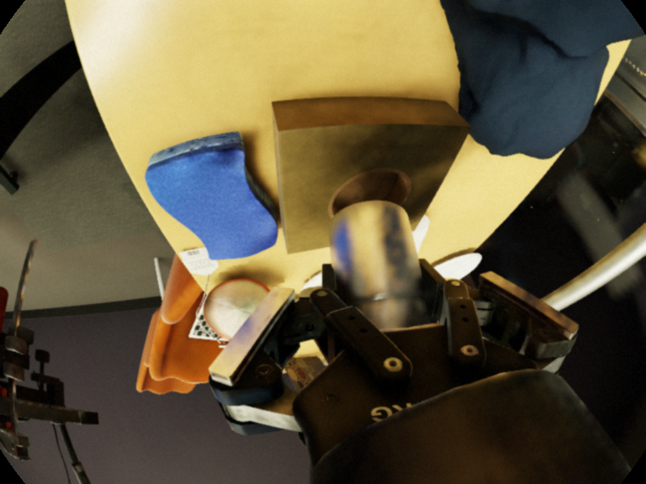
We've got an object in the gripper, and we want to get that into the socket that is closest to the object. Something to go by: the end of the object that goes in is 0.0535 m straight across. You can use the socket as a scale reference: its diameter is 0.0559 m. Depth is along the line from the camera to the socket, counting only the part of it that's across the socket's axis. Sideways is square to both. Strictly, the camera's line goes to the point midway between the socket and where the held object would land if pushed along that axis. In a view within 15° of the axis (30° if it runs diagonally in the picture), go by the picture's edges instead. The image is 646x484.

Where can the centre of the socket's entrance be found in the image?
x=370, y=200
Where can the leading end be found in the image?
x=367, y=217
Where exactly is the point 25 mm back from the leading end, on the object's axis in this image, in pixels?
x=373, y=253
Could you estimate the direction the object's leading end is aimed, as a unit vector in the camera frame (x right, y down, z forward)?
[-0.08, -0.92, 0.38]
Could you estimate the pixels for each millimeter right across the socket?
1.4
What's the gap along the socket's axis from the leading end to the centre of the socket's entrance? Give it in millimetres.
12.2 mm
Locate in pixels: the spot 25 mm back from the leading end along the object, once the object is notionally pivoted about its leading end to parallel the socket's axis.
x=380, y=249
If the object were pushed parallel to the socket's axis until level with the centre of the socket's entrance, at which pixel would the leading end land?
x=361, y=203
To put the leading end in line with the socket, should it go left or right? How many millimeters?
right, 7.0 mm
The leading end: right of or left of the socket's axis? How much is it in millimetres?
left, 7.0 mm
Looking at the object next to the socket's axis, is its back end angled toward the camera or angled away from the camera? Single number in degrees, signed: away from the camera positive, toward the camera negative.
5
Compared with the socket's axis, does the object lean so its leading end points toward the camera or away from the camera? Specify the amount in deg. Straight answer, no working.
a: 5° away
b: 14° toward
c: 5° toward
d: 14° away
c
